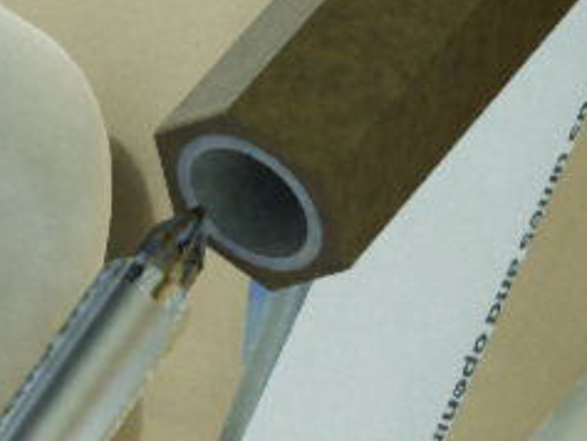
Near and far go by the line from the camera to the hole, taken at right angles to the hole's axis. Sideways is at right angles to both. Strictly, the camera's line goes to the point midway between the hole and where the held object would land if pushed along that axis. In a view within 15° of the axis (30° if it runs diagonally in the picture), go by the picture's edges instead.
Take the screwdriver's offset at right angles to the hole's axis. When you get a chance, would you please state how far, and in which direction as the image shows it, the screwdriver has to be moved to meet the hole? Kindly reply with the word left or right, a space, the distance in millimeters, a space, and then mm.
right 3 mm

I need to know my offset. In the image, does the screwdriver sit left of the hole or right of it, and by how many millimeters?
Left of it, 3 mm

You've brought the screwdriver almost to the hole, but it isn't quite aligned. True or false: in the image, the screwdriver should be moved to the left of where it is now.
False

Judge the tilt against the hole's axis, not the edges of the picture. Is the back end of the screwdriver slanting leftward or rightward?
It slants rightward.

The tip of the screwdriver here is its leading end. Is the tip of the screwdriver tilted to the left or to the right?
The tip is tilted to the left.

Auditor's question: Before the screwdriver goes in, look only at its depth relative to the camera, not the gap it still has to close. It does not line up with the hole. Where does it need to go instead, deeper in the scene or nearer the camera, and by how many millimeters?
Deeper in the scene, 3 mm

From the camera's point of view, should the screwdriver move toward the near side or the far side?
Toward the far side.
